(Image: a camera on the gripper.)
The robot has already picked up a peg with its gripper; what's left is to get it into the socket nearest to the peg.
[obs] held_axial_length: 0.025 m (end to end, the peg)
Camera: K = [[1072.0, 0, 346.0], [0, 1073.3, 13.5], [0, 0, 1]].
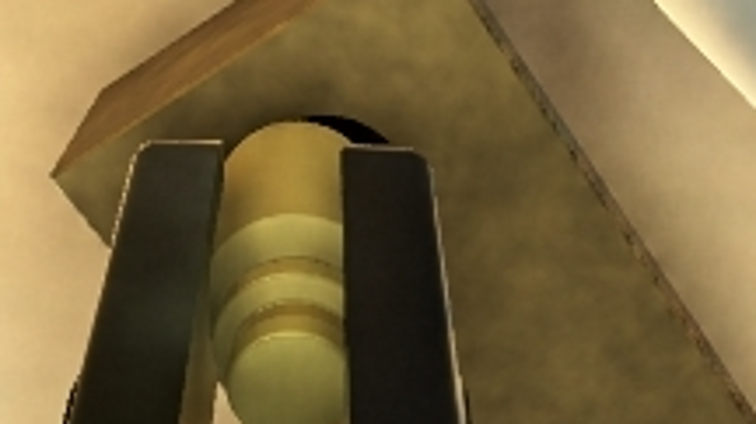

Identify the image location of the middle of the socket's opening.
(326, 198)

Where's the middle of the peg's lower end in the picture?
(297, 189)

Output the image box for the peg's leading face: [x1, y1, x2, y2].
[217, 116, 375, 258]

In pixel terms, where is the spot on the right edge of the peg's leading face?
(376, 192)

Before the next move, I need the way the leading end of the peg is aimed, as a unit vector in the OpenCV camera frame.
[-0.02, -0.33, 0.95]

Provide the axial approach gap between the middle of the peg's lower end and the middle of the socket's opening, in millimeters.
3.1 mm

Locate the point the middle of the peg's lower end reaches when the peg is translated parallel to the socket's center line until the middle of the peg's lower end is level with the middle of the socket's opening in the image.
(298, 173)

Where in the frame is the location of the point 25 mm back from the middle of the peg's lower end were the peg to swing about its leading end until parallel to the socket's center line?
(283, 365)

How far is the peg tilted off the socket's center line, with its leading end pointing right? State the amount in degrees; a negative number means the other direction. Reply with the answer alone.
-0.6

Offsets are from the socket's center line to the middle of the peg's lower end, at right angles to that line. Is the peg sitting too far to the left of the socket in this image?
Yes

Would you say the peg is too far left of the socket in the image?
Yes

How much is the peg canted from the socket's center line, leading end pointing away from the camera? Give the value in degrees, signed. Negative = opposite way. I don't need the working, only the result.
-2.9

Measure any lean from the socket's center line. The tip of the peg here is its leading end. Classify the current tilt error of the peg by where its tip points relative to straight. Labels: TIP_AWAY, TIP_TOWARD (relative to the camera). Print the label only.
TIP_TOWARD

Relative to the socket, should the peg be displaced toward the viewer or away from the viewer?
Away from the viewer
